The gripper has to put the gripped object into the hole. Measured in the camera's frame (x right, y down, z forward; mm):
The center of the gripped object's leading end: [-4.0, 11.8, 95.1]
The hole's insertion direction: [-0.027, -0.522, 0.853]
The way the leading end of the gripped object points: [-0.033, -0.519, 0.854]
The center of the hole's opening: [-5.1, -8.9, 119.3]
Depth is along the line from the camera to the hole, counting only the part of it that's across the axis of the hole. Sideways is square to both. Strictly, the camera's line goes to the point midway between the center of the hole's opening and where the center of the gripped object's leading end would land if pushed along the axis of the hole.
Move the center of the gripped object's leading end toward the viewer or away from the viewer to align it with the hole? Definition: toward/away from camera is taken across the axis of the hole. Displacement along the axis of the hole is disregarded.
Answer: toward
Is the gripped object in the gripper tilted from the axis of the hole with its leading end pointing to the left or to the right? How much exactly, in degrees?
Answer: 0°
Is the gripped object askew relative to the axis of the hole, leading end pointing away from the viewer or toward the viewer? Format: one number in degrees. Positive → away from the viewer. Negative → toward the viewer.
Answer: 0
